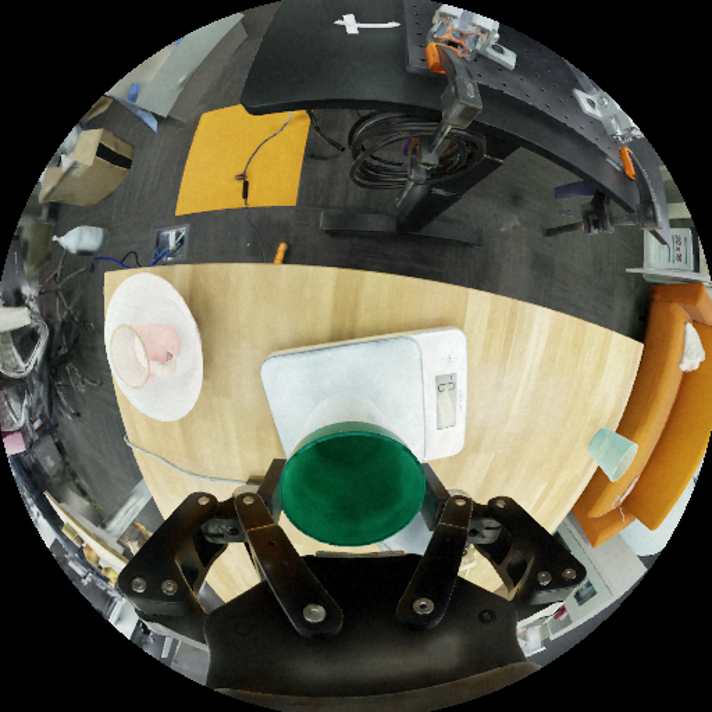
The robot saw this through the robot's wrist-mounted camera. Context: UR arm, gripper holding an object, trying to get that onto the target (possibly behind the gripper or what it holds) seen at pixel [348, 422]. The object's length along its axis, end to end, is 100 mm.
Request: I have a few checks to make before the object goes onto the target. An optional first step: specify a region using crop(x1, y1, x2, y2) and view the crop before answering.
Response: crop(200, 230, 550, 580)
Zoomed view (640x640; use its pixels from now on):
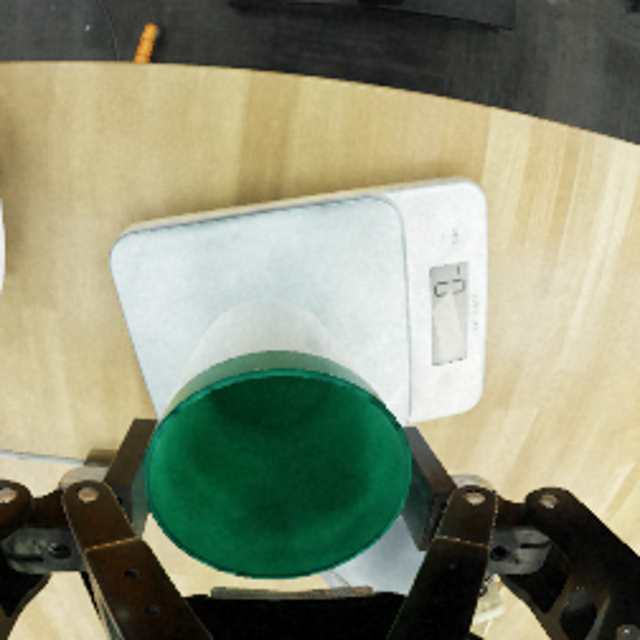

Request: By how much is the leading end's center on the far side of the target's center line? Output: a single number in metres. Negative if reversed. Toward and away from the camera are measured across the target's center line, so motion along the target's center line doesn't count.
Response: -0.009

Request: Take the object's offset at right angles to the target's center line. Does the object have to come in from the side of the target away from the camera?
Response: No

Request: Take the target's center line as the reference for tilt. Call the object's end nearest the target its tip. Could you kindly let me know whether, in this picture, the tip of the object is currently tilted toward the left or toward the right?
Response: The tip is tilted toward the left.

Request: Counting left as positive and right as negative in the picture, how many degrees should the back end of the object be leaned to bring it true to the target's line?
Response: 3°

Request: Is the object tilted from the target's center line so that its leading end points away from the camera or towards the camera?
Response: away

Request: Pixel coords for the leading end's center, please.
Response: [266, 364]

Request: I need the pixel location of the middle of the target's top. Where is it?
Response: [270, 352]

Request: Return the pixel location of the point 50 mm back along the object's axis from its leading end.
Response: [271, 412]

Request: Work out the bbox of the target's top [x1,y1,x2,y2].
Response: [100, 191, 411, 462]

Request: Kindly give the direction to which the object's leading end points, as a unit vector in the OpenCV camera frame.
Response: [-0.07, -0.08, 0.99]

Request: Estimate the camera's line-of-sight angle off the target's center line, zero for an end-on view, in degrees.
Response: 31°

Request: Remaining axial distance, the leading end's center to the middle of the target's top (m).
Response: Hard to tell at this size: roughly 0.008 to 0.034 m. A closer look would settle it.

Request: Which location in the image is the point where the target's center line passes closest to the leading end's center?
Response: [268, 379]

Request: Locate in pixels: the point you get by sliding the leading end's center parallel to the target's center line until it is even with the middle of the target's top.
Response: [267, 337]

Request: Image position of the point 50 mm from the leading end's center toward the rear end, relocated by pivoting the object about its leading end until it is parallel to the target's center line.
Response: [262, 433]
